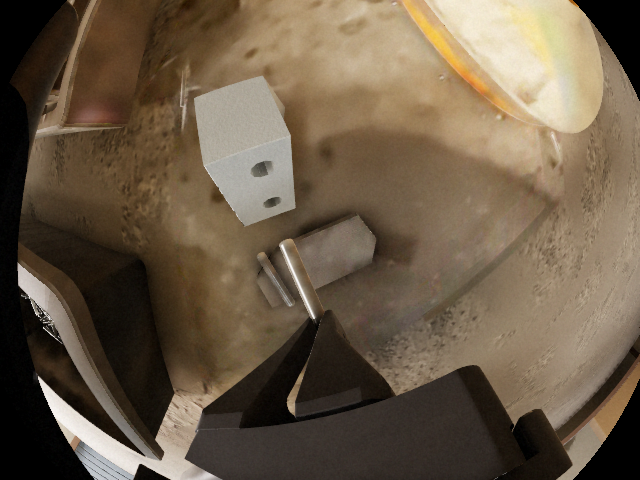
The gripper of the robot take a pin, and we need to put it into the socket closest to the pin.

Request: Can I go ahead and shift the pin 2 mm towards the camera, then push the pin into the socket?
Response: Not yet. That move goes the wrong way. Tilt the pin's back end 2° left and 7° towards the camera, pivoting on its leading end. Shift the pin 2 mm away from the camera. Then slide it straight in.
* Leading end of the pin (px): (285, 240)
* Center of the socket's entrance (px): (272, 202)
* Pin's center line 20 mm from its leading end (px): (301, 278)
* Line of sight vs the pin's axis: 81°
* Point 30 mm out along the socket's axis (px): (291, 254)
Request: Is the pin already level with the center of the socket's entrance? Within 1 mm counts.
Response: No
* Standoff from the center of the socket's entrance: 23 mm
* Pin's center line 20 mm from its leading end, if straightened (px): (299, 278)
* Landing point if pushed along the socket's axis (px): (270, 201)
